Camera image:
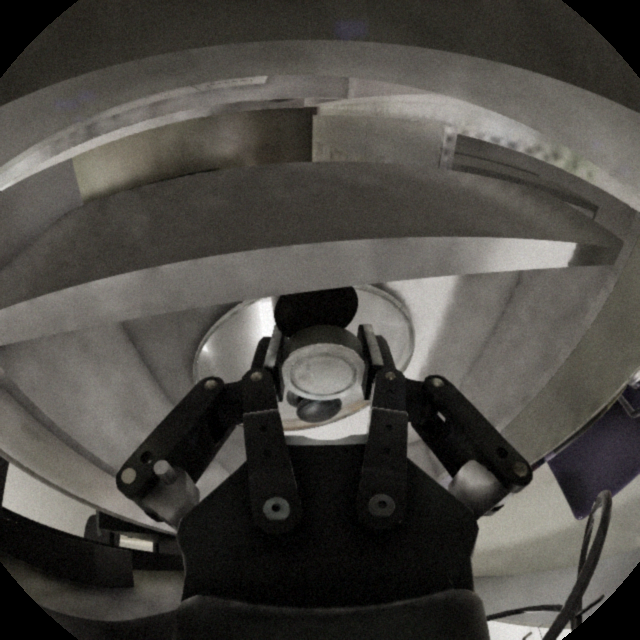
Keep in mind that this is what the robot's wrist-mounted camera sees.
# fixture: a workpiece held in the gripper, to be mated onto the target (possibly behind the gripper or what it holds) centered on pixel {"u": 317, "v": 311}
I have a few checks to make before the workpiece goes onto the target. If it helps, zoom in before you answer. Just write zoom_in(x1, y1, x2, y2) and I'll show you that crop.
zoom_in(200, 240, 400, 440)
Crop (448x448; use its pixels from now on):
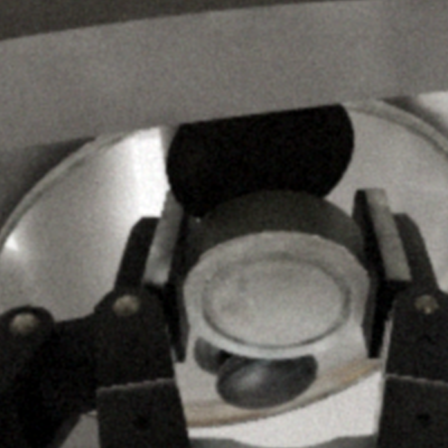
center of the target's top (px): (262, 160)
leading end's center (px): (275, 259)
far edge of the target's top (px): (283, 222)
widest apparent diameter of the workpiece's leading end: 181 px
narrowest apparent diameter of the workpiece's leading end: 125 px
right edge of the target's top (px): (354, 129)
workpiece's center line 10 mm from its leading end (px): (276, 294)
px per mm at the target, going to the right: 4.9
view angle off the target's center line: 42 degrees
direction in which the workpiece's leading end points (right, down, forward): [-0.02, -0.63, 0.78]
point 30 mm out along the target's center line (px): (302, 270)
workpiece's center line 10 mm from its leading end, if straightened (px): (287, 294)
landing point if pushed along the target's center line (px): (266, 232)

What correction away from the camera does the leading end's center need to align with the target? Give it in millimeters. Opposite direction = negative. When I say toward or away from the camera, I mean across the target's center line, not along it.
-21.6

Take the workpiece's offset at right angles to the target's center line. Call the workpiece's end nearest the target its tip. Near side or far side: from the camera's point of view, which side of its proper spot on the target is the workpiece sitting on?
Far side

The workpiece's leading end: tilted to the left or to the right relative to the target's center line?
right

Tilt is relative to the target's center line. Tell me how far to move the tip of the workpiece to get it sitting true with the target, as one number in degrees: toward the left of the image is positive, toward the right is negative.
12°

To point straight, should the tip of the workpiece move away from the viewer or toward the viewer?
toward
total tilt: 13 degrees
